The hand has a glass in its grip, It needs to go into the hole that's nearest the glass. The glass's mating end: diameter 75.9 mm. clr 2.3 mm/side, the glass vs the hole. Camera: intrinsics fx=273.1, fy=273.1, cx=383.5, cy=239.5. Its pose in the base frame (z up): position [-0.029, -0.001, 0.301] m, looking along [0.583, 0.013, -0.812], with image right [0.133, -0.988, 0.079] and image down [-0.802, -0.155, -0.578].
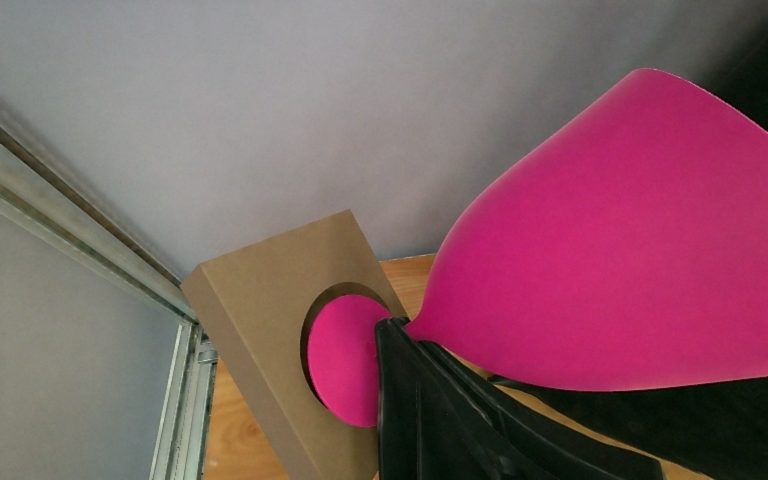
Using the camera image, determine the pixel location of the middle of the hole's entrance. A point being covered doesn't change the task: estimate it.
(357, 342)
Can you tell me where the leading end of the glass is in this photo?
(363, 353)
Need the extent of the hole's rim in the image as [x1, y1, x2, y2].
[299, 281, 399, 416]
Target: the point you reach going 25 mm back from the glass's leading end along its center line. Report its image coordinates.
(389, 342)
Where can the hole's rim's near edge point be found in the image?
(299, 350)
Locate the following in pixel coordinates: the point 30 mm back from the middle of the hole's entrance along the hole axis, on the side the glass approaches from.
(389, 336)
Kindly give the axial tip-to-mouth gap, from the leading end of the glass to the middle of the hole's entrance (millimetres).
6.0
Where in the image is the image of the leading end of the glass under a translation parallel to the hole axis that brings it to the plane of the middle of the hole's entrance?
(357, 354)
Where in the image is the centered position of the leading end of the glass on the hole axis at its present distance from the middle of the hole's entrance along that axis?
(363, 341)
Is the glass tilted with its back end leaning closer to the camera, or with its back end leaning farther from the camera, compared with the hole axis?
closer
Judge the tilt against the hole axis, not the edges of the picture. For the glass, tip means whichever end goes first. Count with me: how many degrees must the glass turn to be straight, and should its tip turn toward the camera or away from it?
2 degrees, toward the camera.
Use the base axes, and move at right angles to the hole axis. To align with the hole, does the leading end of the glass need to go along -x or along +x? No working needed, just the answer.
+x
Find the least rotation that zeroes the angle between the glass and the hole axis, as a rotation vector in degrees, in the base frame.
[5, -6, -5]
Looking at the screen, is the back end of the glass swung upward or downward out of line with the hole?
upward
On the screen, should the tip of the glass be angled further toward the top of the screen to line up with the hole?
Yes
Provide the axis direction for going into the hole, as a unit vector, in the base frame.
[0.00, 0.64, -0.77]
